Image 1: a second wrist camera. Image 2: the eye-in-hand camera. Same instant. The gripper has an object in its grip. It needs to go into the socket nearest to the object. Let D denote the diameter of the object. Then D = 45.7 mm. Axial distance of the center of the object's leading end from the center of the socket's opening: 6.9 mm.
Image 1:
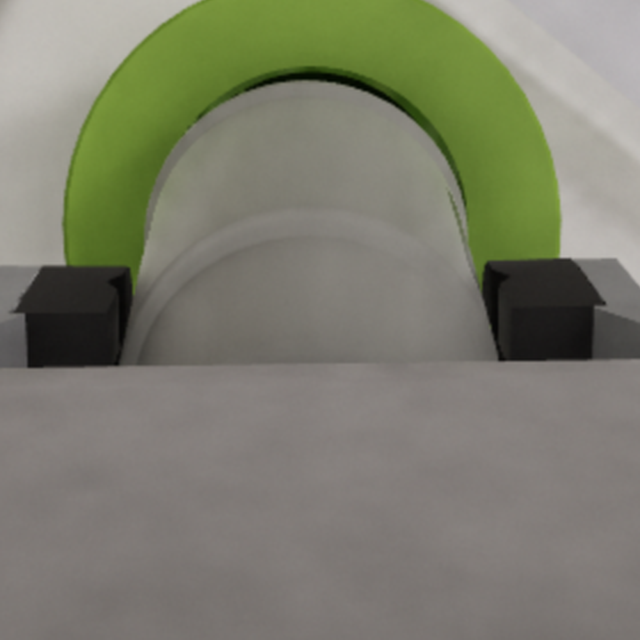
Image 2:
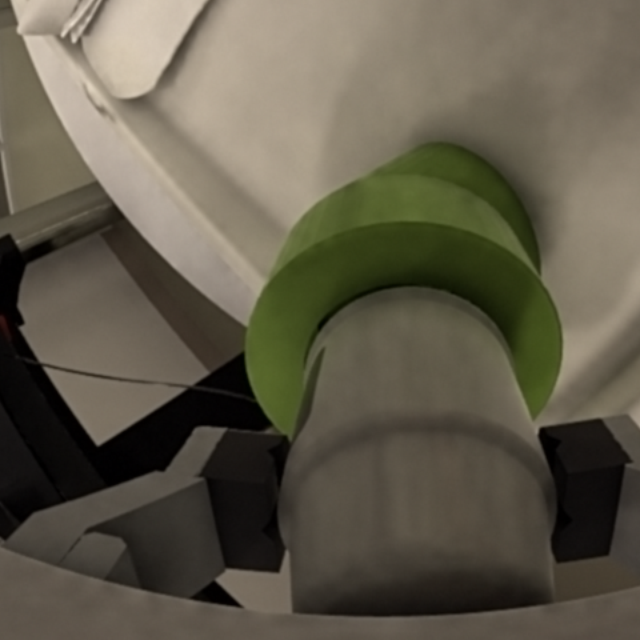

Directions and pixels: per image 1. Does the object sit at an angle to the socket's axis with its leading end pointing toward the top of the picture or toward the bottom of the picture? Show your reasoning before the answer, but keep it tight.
Leading end at (305, 236)
30 mm back along its center line: (307, 317)
If it were straight, that would be at (304, 263)
The difference has a component of 55.0 px toward the bottom of the picture
At about 8.56 px/mm, that's 55.0 / 8.56 = 6.4 mm
Its tail end leans asin(6.4 / 30) = 12° that way, so its leading end points toward the top of the picture
Answer: Up

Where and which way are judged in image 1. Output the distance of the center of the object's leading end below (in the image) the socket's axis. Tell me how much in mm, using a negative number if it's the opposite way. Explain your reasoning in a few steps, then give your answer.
Leading end at (305, 236), socket at (311, 222)
Gap along the axis ≈ 6.9 mm
Pushed straight in, it lands at (305, 231)
Its miss has a component of 9.0 px toward the bottom of the picture
Scale that way ≈ 6.74 px/mm
Offset = 9.0 / 6.74 = 1.3 mm
Answer: 1.3

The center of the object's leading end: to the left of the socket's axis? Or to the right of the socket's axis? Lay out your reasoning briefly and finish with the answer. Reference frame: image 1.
Leading end at (305, 236), socket at (311, 222)
Gap along the axis ≈ 6.9 mm
Pushed straight in, it lands at (305, 231)
Its miss has a component of 5.5 px to the left
Scale that way ≈ 6.69 px/mm
Offset = 5.5 / 6.69 = 0.8 mm
Answer: Left
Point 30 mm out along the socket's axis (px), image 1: (311, 245)
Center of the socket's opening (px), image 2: (405, 371)
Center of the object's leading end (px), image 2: (409, 384)
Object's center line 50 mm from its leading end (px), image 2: (418, 527)
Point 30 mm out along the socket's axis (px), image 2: (409, 461)
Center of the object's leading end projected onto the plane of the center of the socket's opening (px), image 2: (408, 366)
